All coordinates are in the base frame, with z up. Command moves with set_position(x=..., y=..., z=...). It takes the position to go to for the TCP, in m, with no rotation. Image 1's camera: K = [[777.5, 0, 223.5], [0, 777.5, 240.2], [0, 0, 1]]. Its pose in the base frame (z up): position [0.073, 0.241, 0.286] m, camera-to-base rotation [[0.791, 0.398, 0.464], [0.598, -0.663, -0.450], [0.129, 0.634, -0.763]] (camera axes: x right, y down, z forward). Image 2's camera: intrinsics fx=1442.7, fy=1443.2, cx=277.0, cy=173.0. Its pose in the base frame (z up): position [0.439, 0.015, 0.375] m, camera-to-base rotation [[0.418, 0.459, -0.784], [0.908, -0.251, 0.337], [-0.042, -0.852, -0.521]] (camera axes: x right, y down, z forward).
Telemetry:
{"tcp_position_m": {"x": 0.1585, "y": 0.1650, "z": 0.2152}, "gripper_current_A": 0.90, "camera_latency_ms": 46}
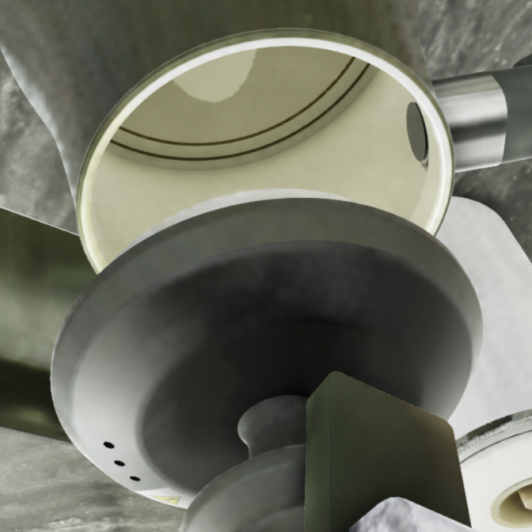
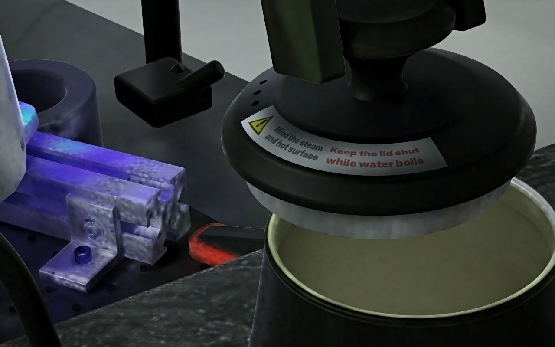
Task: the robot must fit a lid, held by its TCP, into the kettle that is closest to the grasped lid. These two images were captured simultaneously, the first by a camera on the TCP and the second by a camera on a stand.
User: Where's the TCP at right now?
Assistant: {"x": 0.1585, "y": 0.1650, "z": 0.2152}
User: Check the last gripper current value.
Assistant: 0.90 A
